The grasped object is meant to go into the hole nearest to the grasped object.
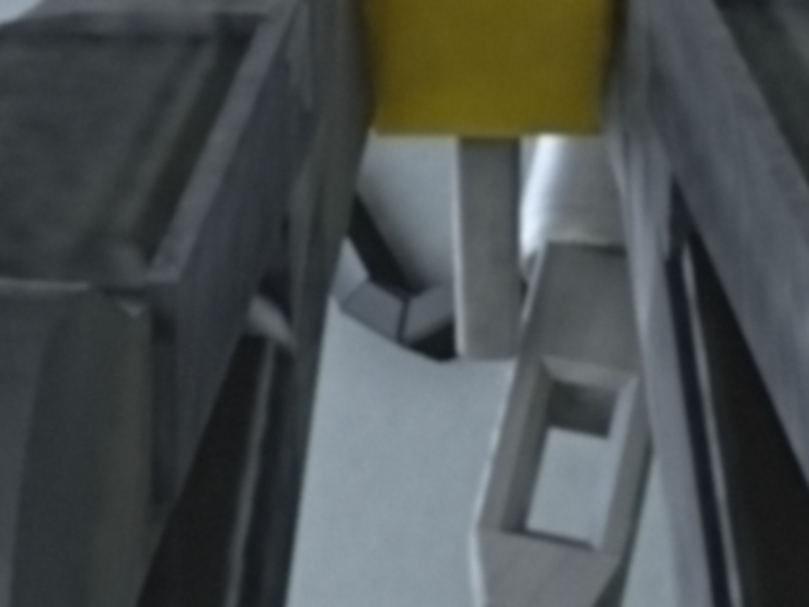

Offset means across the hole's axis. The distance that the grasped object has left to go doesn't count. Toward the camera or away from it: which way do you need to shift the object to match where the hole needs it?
Toward
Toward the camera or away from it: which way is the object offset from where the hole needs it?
Away
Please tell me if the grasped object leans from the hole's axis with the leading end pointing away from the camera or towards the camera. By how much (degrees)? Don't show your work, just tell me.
towards, 4.8°
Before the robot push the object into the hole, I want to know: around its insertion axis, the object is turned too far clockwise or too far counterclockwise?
Too far counterclockwise
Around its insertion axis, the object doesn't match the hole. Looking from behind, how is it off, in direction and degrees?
Counter-clockwise by 12.6°
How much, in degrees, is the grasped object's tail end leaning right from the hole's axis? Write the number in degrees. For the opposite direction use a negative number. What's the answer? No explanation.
-0.5
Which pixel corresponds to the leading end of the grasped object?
[489, 335]
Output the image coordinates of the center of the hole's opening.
[569, 451]
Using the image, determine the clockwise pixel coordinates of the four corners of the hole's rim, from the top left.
[548, 366], [626, 381], [590, 540], [511, 523]
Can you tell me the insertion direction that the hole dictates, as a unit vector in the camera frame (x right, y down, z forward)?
[-0.02, 0.49, 0.87]
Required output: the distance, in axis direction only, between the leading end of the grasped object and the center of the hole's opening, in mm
1.6 mm
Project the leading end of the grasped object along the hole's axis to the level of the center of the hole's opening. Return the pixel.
[489, 347]
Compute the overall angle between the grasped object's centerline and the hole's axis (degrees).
4.8°
